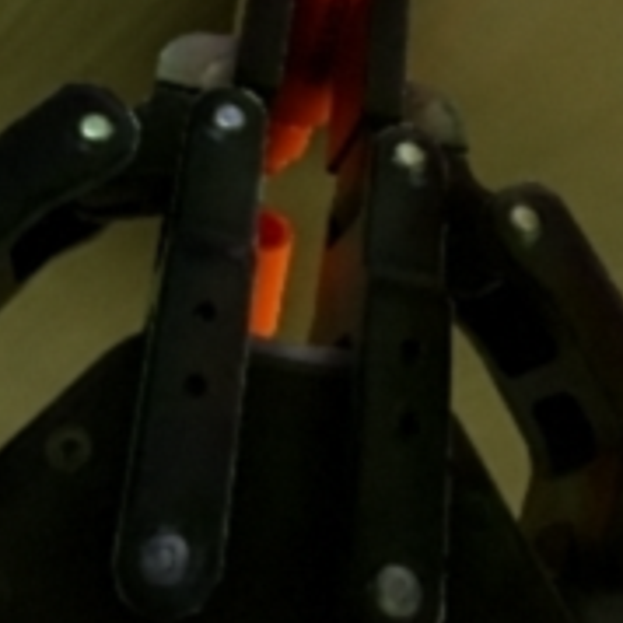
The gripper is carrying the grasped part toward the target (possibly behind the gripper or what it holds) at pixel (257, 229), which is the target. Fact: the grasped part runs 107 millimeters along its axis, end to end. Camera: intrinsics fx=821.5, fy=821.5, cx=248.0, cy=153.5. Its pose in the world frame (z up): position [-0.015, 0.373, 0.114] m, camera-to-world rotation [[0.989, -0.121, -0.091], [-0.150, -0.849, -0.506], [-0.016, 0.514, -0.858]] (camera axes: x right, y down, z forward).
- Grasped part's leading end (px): (265, 178)
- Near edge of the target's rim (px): (254, 246)
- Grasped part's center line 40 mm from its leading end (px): (316, 5)
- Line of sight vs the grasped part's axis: 56.3 deg
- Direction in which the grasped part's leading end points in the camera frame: [-0.23, 0.81, 0.53]
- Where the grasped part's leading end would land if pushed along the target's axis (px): (256, 233)

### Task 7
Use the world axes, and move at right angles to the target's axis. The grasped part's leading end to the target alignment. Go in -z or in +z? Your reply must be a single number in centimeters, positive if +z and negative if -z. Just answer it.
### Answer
-0.16

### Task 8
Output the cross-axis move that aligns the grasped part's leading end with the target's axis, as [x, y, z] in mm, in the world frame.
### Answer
[0.0, 0.0, -1.6]

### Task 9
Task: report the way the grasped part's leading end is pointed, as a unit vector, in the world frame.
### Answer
[-0.37, -0.93, -0.04]

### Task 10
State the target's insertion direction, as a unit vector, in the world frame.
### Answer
[-0.26, -0.96, -0.01]

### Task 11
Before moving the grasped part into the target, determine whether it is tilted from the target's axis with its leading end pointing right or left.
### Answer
Left

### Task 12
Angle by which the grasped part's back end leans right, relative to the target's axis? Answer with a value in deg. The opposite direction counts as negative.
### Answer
+6.7

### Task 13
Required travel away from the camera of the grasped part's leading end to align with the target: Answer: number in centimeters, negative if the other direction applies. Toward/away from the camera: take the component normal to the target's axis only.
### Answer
+0.16
